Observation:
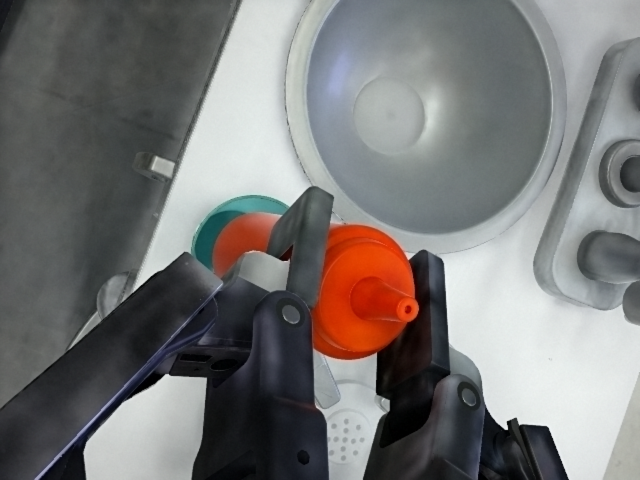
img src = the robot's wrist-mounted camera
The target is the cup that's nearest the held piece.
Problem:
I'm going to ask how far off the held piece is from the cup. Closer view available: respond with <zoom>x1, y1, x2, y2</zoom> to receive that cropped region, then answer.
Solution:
<zoom>90, 90, 450, 450</zoom>
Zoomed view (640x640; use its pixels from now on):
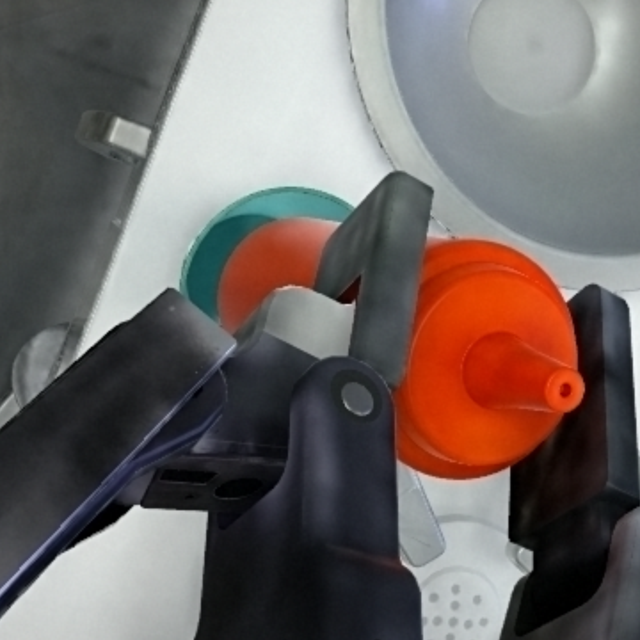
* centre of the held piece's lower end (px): [296, 297]
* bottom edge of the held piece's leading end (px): [296, 377]
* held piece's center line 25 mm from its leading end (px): [334, 311]
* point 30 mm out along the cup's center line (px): [319, 311]
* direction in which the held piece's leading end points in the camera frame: [-0.39, -0.08, 0.92]

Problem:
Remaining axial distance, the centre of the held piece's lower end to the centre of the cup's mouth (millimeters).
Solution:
Hard to tell when looking along the axis: probably 0 to 7 mm. A look from the side would help.
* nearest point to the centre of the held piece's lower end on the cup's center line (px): [294, 299]
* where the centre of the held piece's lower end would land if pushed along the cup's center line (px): [293, 296]

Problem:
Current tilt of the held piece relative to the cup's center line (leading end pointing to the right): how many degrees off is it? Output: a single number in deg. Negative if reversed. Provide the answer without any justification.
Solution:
-7

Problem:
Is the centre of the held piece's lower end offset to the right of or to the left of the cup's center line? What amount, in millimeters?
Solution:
0.3 mm right

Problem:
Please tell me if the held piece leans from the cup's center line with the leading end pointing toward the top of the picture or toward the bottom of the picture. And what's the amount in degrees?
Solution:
1° up
